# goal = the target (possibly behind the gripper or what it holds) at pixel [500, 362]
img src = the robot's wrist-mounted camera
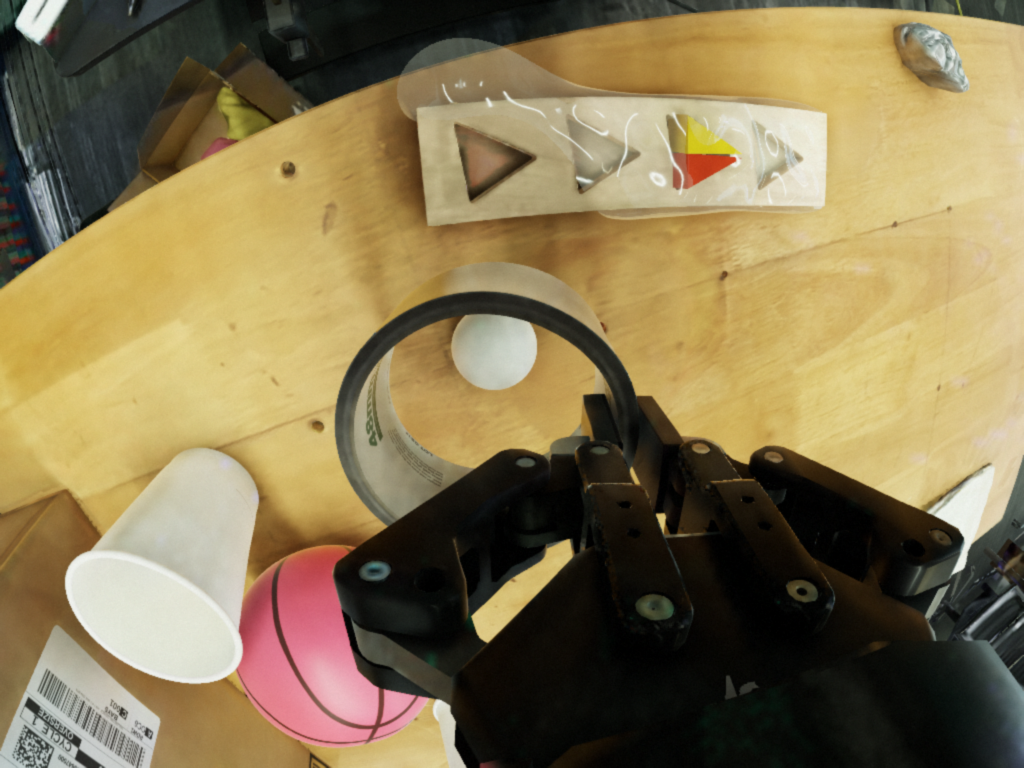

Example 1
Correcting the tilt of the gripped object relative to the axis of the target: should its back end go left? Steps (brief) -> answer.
Leading end at (489, 379)
30 mm back along its center line: (484, 414)
If it were straight, that would be at (501, 417)
The difference has a component of 14.8 px left
At about 3.09 px/mm, that's 14.8 / 3.09 = 4.8 mm
Its back end leans asin(4.8 / 30) = 9° that way, so its leading end points right
=> No
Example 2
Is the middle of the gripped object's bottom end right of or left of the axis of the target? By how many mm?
Left, 6.2 mm
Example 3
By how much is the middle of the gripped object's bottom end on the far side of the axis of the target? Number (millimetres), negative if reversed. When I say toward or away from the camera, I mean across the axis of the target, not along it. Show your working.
Leading end at (489, 379), target at (500, 362)
Gap along the axis ≈ 29.4 mm
Pushed straight on, it lands at (480, 351)
Its miss has a component of 16.9 px towards the camera
Scale that way ≈ 2.15 px/mm
Offset = 16.9 / 2.15 = 7.9 mm
=> -7.9
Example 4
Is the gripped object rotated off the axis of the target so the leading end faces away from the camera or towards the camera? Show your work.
Leading end at (489, 379)
30 mm back along its center line: (484, 414)
If it were straight, that would be at (501, 417)
The difference has a component of 7.4 px towards the camera
At about 2.71 px/mm, that's 7.4 / 2.71 = 2.7 mm
Its back end leans asin(2.7 / 30) = 5° that way, so its leading end points away from the camera
=> Away
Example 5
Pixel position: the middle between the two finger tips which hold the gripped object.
(616, 420)
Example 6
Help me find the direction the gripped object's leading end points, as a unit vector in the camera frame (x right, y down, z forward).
[0.02, -0.38, 0.92]
